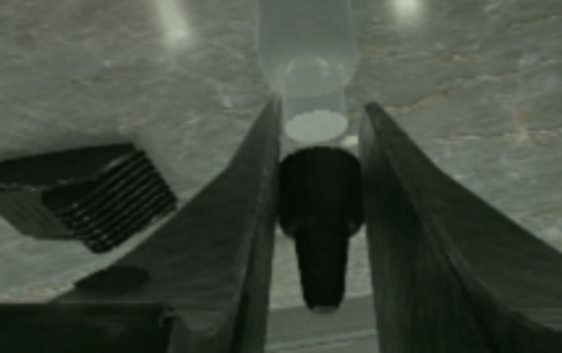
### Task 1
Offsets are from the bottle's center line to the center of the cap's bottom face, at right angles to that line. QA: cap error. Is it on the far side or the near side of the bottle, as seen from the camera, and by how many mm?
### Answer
Far side, 4.7 mm
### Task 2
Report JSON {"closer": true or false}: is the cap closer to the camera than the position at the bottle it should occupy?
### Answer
{"closer": false}
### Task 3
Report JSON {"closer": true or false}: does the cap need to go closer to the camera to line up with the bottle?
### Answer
{"closer": true}
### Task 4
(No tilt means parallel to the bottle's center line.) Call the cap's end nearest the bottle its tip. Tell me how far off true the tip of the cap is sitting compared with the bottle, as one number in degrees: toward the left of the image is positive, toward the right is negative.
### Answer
-4°
